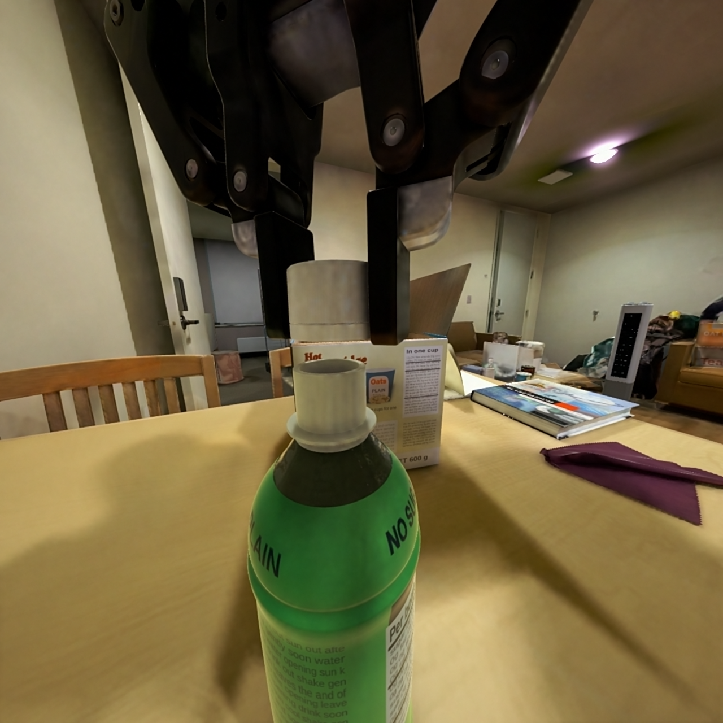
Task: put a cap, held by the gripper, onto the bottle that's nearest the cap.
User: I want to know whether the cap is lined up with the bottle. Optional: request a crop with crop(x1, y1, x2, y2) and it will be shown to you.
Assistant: crop(240, 220, 440, 420)
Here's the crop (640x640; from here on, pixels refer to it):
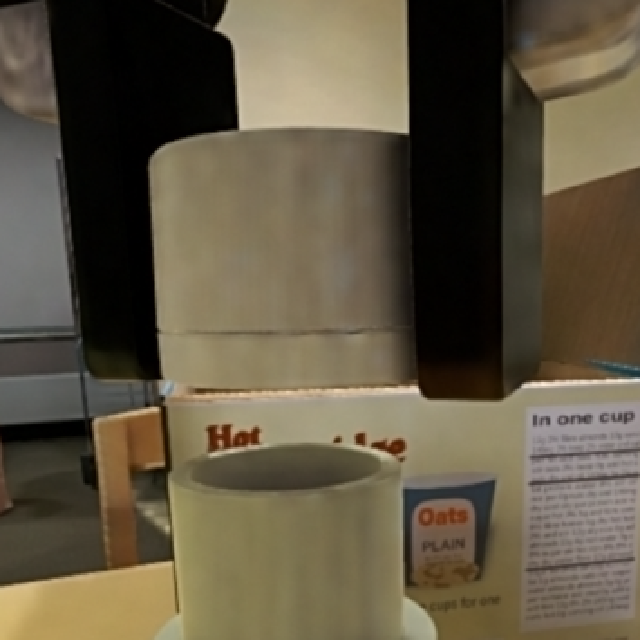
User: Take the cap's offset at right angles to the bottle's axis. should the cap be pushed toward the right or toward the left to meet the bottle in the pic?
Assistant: toward the left
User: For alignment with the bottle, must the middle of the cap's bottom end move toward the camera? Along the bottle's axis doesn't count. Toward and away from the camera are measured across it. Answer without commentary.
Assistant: No
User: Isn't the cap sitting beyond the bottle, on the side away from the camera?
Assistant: No
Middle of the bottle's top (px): x=287, y=464
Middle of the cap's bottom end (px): x=316, y=370
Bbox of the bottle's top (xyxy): [168, 441, 402, 496]
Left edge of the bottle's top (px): x=168, y=470
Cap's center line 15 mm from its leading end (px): x=309, y=219
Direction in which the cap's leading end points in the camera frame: [0.02, 0.98, 0.22]
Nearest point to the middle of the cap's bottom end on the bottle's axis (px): x=282, y=368
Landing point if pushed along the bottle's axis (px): x=320, y=469
